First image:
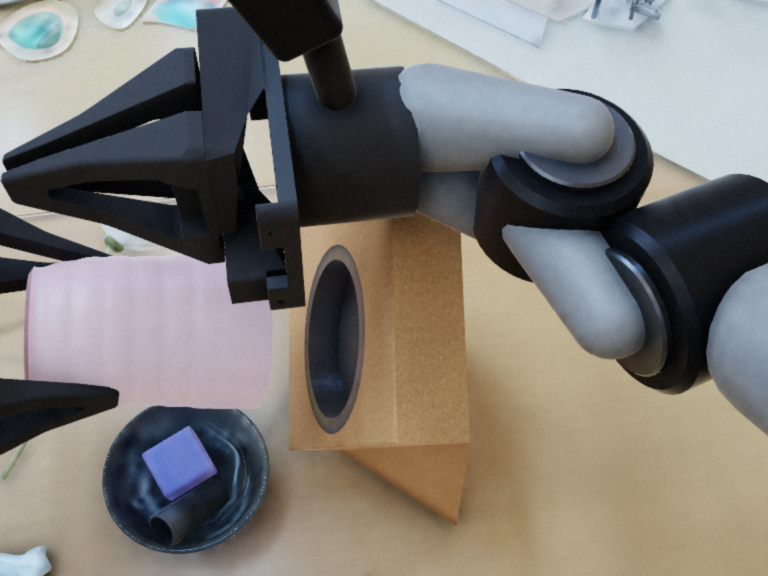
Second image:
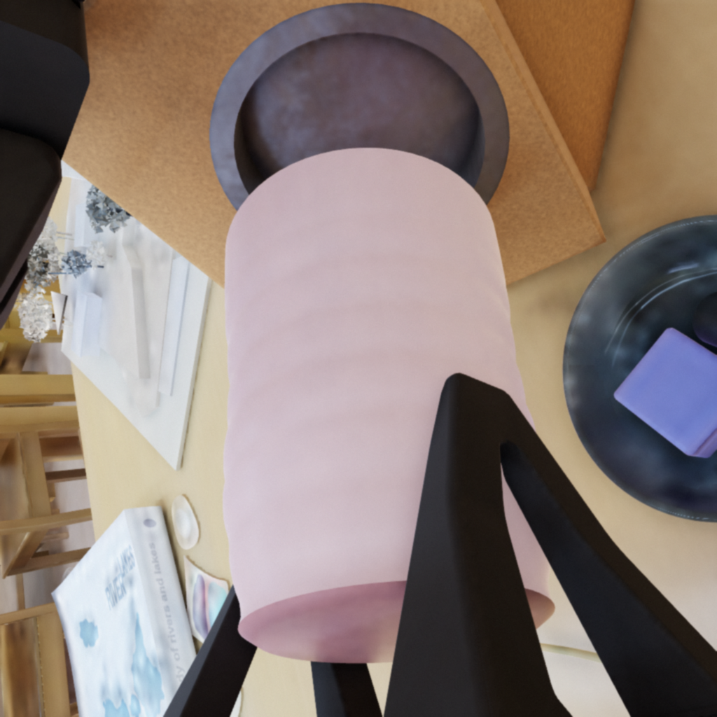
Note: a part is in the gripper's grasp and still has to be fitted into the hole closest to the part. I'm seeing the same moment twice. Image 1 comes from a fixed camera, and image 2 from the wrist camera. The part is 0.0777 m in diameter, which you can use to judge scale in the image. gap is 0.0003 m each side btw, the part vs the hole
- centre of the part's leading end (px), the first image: (257, 328)
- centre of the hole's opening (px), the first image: (331, 338)
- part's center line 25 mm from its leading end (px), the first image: (205, 328)
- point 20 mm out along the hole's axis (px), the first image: (292, 337)
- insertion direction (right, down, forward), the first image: [0.93, 0.05, 0.37]
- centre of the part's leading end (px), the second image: (361, 260)
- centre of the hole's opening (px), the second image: (359, 160)
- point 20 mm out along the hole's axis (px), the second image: (359, 200)
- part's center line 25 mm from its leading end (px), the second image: (366, 326)
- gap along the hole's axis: 0.0355 m
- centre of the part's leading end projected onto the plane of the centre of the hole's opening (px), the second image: (361, 185)
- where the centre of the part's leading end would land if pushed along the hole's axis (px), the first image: (326, 331)

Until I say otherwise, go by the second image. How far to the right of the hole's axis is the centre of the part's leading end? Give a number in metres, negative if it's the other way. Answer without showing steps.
0.0006

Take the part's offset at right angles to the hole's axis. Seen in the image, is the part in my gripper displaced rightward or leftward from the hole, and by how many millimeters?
Rightward, 0.6 mm

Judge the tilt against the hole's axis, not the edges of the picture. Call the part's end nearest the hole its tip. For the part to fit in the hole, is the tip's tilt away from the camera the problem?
No

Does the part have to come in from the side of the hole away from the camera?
Yes

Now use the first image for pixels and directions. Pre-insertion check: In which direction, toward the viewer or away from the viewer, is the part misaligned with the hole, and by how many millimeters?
Away from the viewer, 8.8 mm
